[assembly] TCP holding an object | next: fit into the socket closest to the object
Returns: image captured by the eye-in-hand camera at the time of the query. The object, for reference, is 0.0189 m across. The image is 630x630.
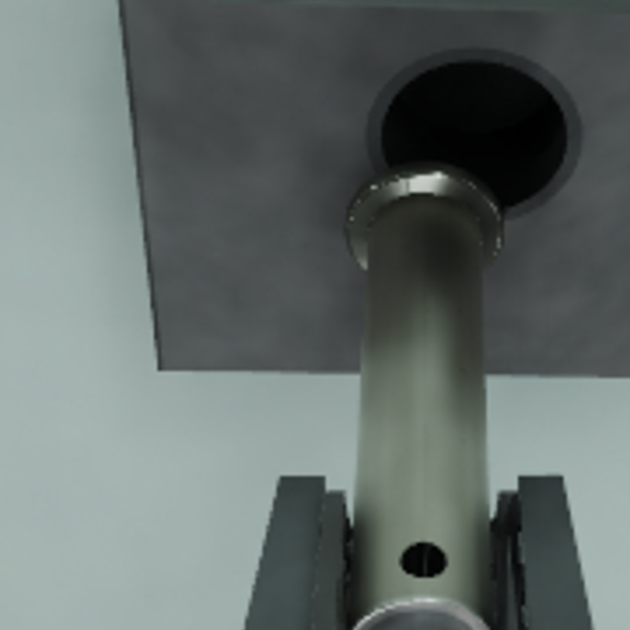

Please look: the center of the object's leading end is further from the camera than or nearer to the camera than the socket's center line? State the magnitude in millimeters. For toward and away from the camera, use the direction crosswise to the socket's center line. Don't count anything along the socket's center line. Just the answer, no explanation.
12 mm further

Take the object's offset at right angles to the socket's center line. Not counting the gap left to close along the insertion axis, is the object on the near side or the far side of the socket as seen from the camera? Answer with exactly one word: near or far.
far

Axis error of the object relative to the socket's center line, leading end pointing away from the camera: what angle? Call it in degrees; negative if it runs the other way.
0

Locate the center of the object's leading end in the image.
(424, 222)

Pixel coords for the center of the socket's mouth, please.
(474, 139)

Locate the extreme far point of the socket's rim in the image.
(472, 212)

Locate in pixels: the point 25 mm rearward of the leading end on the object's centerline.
(423, 363)

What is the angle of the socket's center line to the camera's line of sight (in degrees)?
35

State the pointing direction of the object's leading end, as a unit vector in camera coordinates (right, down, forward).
[-0.07, -0.60, 0.80]

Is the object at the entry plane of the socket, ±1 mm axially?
yes

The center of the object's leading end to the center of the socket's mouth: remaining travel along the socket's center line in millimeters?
0 mm

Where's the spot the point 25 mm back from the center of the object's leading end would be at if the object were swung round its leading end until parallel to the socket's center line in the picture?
(419, 364)

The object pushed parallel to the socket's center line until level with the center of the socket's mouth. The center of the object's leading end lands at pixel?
(424, 221)
